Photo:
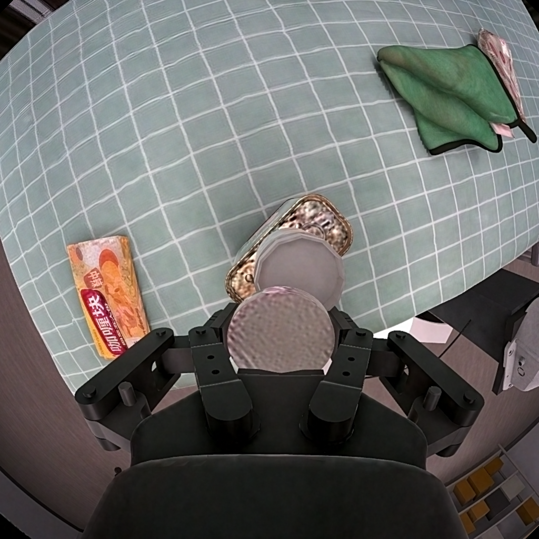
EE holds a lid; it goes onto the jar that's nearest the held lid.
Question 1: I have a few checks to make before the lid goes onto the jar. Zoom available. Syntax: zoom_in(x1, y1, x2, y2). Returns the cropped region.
zoom_in(150, 170, 450, 470)
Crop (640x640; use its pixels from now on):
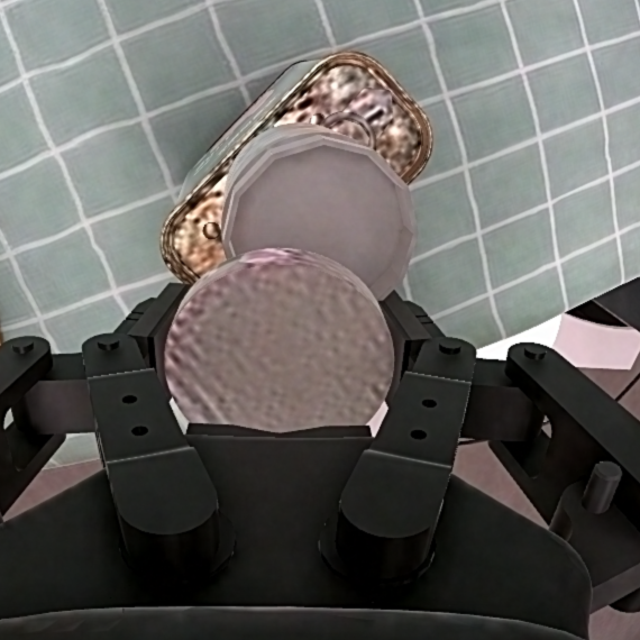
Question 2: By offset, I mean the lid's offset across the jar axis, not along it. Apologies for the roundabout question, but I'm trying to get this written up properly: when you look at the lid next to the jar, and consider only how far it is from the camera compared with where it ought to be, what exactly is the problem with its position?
It's too far from the camera
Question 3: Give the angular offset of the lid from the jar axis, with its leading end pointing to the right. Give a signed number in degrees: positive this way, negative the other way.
6
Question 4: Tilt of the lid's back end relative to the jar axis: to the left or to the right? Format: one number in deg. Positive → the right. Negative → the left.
-6
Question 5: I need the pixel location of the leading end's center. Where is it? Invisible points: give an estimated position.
(279, 350)
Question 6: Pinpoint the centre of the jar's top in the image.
(323, 239)
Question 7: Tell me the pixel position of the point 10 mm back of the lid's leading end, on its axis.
(279, 370)
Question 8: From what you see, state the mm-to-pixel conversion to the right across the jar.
4.1
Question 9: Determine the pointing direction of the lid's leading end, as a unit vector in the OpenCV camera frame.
[0.04, -0.25, 0.97]
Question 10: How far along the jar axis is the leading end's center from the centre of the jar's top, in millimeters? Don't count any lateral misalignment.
5.2 mm
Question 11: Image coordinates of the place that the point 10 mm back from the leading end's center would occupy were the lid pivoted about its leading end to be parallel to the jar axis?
(283, 371)
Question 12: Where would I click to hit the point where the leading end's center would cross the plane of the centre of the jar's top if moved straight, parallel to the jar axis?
(277, 340)
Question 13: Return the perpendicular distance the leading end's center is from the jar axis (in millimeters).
29.6
